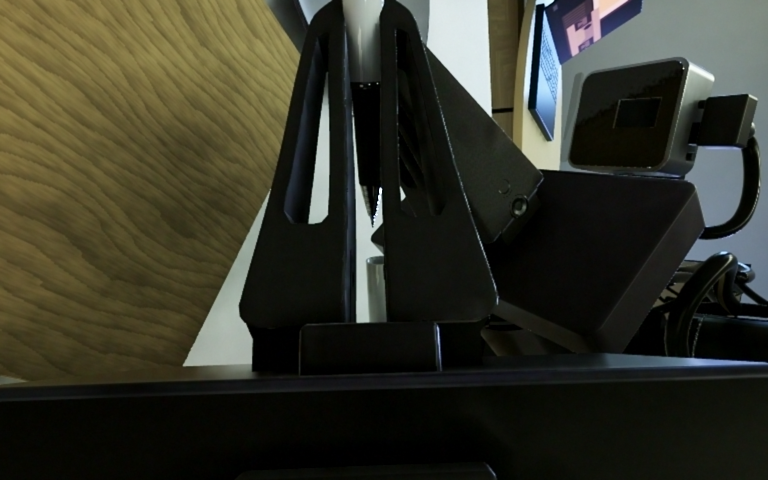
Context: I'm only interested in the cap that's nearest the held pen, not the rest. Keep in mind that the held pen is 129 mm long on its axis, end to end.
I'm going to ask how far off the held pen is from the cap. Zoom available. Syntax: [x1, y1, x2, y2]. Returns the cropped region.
[280, 150, 470, 340]
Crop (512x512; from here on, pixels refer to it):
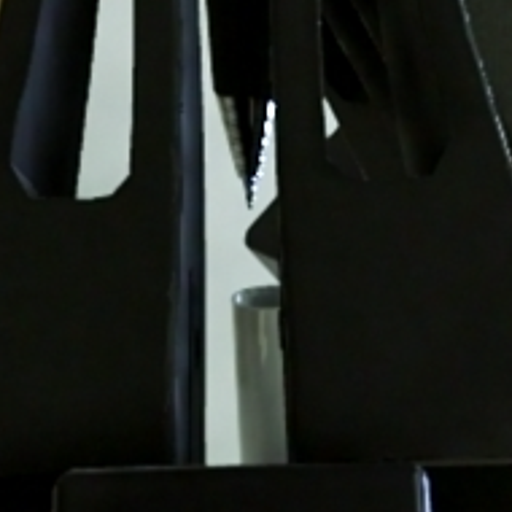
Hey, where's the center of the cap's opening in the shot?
(271, 296)
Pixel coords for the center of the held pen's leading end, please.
(250, 210)
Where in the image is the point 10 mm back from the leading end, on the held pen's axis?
(246, 115)
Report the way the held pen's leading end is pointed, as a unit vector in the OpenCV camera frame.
[0.03, 0.91, 0.42]
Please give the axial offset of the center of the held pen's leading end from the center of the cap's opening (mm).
12.2
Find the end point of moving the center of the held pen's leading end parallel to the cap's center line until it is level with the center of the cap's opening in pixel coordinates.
(255, 323)
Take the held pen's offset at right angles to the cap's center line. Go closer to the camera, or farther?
Farther.
